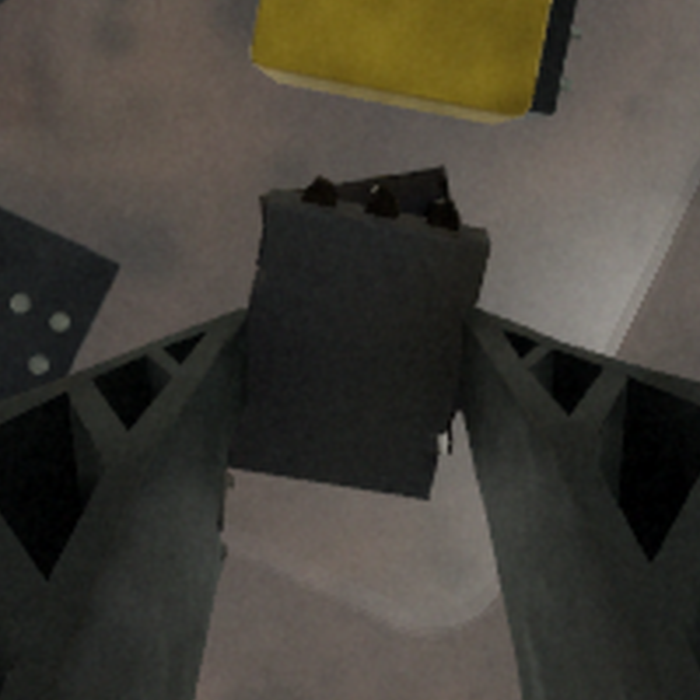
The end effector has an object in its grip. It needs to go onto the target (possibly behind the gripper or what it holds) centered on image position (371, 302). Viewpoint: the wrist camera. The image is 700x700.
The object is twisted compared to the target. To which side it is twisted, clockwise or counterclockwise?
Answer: Clockwise

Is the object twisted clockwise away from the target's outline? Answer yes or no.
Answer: Yes

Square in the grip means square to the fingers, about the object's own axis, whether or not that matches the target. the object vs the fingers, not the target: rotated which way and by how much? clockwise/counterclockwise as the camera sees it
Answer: clockwise, 12°

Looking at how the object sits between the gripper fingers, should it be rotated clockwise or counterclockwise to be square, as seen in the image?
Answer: Counterclockwise

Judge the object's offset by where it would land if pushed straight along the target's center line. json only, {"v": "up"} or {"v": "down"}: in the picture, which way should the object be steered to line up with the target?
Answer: {"v": "up"}

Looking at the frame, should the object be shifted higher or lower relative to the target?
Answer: Higher

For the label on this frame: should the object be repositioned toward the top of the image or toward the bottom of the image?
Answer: Top

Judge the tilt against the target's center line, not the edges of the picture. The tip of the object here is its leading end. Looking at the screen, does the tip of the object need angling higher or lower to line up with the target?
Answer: Lower

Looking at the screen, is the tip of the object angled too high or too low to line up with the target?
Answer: Too high

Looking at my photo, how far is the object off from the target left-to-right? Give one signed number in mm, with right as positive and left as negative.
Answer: -1.8 mm
